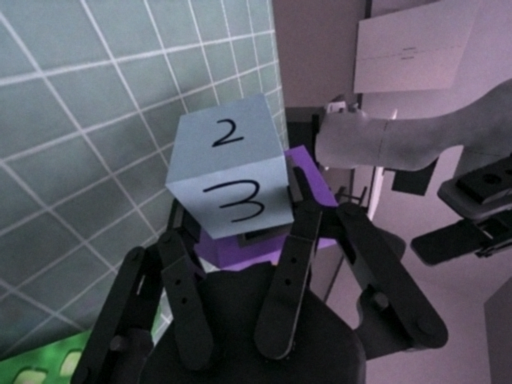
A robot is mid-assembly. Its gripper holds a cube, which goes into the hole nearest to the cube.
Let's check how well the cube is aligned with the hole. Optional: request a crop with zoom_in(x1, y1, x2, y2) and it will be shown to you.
zoom_in(150, 120, 390, 360)
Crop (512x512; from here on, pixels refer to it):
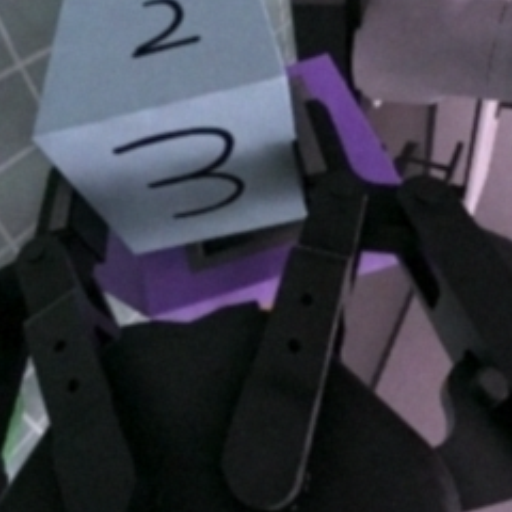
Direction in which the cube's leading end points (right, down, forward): [0.21, 0.60, 0.77]
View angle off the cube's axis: 39°
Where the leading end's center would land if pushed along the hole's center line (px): (220, 186)

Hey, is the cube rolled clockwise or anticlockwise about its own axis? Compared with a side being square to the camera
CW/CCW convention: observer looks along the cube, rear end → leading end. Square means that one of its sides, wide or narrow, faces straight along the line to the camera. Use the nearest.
Clockwise
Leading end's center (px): (209, 162)

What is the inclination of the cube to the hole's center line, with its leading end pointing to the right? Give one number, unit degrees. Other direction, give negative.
0
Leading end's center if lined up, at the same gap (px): (245, 136)

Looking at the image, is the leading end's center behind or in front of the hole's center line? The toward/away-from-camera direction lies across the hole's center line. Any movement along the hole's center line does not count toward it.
In front

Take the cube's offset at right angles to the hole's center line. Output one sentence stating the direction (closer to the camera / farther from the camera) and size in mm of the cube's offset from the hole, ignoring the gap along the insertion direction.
The cube is 6 mm closer to the camera.
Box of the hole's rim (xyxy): [169, 84, 354, 257]
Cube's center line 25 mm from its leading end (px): (193, 122)
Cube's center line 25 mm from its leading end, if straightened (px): (195, 127)

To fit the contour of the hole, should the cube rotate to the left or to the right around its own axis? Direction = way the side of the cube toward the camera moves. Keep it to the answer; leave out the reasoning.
Right
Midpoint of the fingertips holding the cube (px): (189, 134)
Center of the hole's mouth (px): (252, 162)

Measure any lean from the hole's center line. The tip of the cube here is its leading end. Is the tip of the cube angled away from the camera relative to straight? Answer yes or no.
no

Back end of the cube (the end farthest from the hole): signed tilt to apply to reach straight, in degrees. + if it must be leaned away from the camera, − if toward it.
-6°
